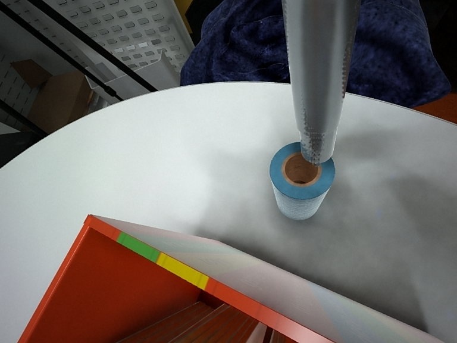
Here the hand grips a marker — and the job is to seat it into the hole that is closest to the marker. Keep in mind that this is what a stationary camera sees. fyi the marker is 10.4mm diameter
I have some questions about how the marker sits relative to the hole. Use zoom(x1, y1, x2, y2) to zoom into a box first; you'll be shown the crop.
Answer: zoom(260, 70, 390, 200)
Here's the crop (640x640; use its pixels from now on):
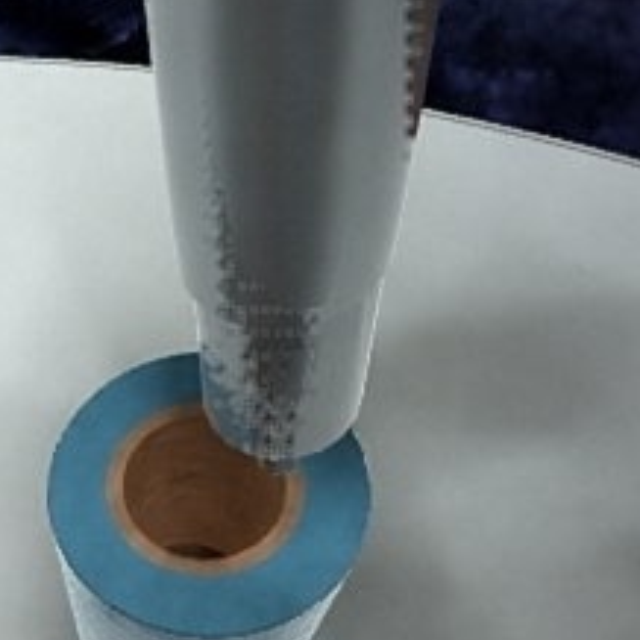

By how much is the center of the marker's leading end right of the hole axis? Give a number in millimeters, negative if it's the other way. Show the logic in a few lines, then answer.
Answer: Lower end at (277, 464), hole at (202, 485)
Gap along the axis ≈ 5.7 mm
Pushed straight in, it lands at (269, 493)
Its miss has a component of 66.7 px right
Scale that way ≈ 13.7 px/mm
Offset = 66.7 / 13.7 = 4.9 mm
Answer: 4.9

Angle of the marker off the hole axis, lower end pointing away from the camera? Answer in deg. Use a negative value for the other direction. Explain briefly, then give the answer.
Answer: If it were straight, the marker would be seen about 24° from end-on
It's seen about 25° from end-on
Its top leans 25 - 24 = 1° away from the camera, so its lower end points toward the camera
Answer: -1
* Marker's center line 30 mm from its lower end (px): (284, 196)
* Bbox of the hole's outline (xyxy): [122, 415, 286, 559]
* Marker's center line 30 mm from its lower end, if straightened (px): (348, 212)
